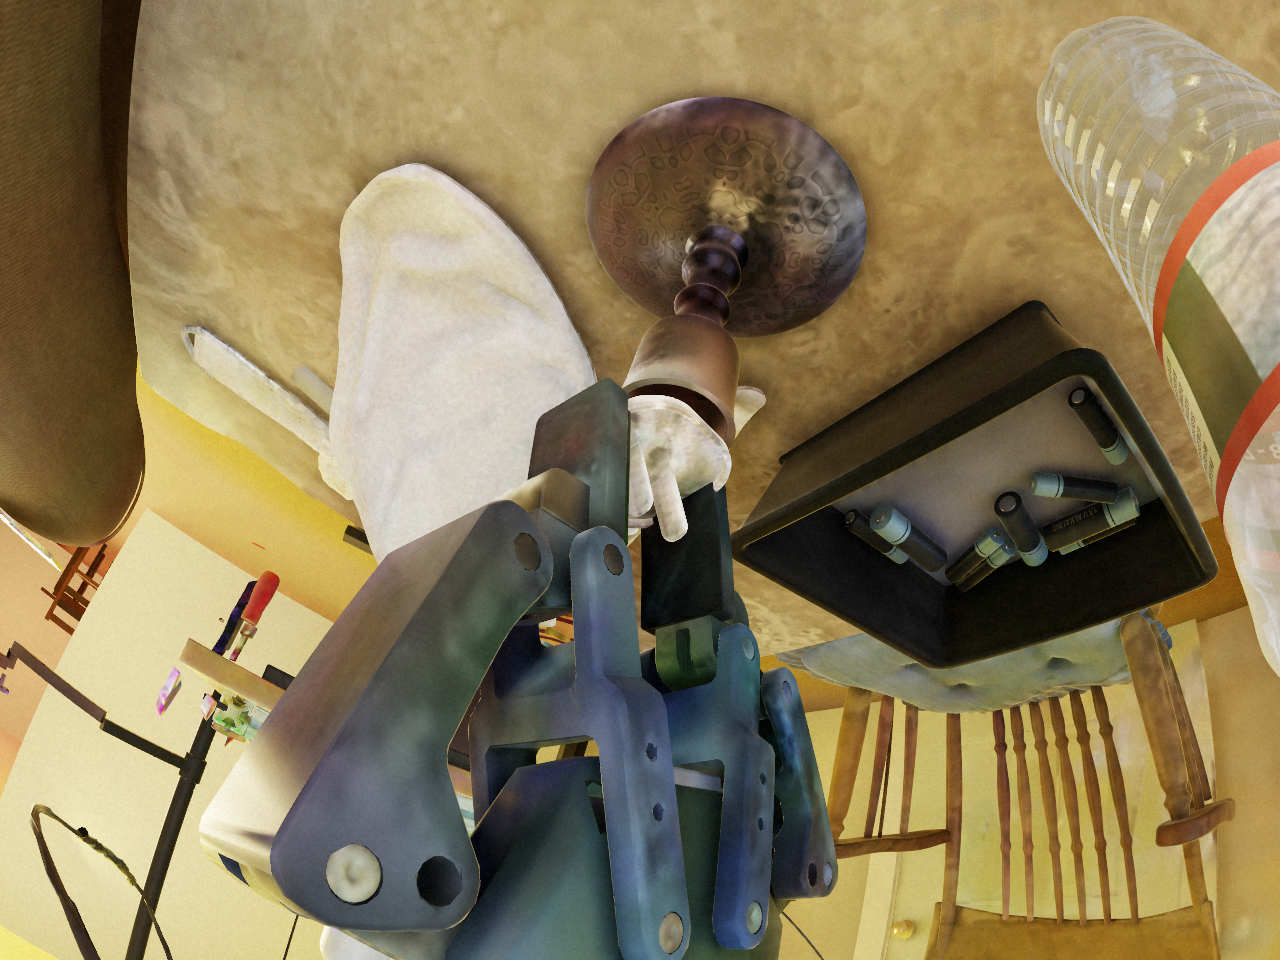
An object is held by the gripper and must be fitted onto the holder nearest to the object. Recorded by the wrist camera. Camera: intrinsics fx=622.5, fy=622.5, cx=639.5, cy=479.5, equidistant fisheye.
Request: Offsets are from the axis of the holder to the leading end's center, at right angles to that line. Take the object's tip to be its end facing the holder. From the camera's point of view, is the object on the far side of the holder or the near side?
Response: The far side
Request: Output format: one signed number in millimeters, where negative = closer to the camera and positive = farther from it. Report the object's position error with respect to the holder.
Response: 5
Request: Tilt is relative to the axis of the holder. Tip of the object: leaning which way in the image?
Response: Left
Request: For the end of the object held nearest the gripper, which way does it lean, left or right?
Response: right
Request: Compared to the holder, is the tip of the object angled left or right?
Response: Left.
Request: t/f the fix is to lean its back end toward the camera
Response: false
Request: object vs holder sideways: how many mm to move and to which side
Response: 4 mm, right
